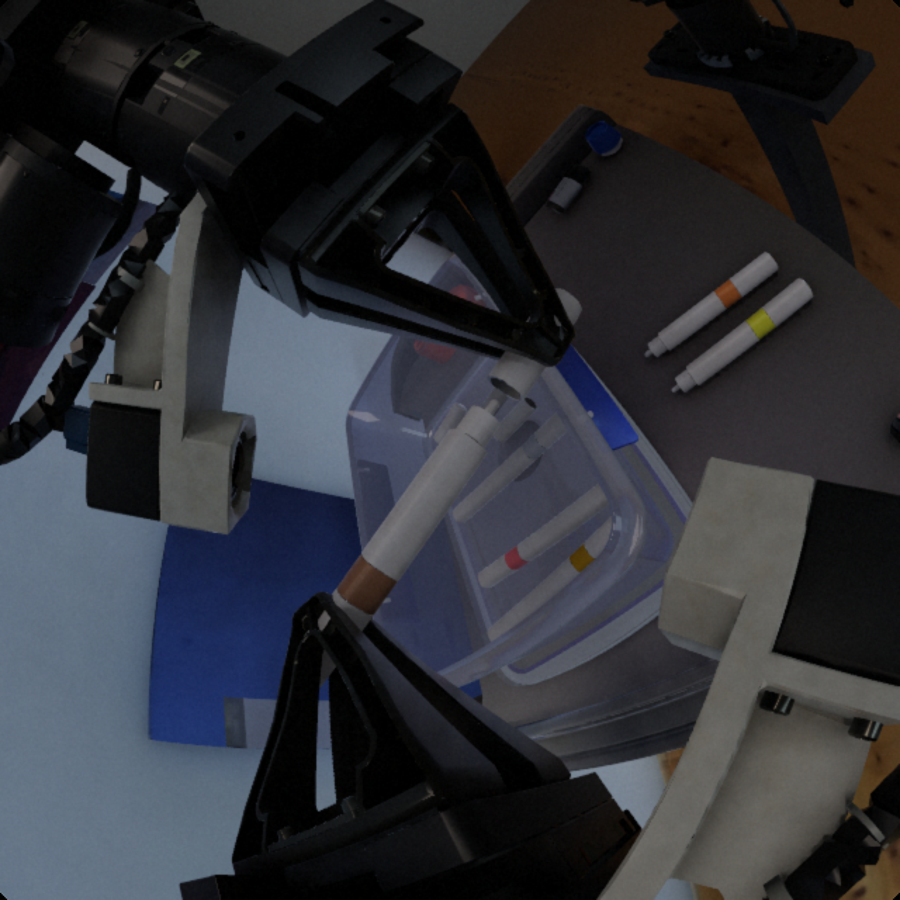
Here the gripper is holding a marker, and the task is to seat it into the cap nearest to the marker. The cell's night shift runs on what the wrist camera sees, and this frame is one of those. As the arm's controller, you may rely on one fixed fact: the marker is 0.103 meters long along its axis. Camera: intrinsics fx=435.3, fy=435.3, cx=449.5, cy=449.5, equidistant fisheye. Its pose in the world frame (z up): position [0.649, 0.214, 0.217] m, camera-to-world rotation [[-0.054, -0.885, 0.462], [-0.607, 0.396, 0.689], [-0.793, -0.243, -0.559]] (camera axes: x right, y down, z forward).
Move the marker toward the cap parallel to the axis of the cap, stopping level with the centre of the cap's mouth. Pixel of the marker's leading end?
[505, 388]
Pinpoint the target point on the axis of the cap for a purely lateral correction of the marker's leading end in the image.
[497, 400]
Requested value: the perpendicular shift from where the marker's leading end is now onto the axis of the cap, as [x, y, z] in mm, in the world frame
[0.0, 0.0, 0.0]
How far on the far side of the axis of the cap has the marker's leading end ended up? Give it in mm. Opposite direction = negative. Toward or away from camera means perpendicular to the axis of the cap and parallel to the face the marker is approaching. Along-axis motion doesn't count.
0.0
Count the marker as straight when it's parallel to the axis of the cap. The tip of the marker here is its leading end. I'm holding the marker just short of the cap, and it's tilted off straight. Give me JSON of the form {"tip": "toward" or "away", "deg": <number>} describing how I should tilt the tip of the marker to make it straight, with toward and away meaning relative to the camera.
{"tip": "toward", "deg": 6}
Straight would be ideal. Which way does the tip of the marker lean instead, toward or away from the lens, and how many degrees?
Away from the lens, 6°
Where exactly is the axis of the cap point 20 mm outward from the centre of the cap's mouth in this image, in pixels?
[468, 442]
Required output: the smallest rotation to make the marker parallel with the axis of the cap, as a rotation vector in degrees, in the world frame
[-4, -2, -5]
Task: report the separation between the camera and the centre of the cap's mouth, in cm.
13.3 cm
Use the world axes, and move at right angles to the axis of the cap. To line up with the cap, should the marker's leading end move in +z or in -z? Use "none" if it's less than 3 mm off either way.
none
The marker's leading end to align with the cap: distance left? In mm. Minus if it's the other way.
-0.1
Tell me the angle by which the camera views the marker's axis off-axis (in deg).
71
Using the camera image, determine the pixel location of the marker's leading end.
[497, 400]
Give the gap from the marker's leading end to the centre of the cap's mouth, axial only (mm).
4.5
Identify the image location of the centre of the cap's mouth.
[505, 388]
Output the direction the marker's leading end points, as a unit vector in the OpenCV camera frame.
[0.57, -0.80, 0.18]
